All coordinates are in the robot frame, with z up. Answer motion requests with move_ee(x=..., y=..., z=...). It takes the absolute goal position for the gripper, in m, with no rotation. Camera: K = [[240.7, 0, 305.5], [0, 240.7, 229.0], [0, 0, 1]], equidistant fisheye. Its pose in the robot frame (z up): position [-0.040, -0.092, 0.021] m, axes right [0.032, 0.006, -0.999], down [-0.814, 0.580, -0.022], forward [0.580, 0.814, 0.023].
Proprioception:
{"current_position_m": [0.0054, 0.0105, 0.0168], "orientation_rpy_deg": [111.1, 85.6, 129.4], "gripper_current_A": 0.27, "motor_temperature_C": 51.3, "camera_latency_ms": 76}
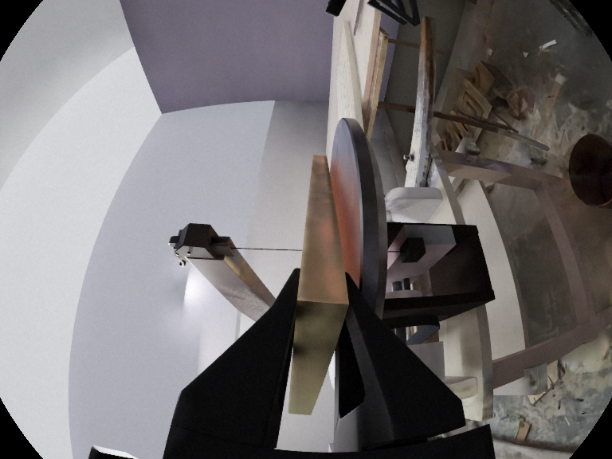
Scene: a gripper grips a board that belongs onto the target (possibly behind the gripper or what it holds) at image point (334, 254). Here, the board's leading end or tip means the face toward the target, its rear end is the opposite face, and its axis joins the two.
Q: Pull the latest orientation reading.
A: [111.1, 85.6, 129.4]
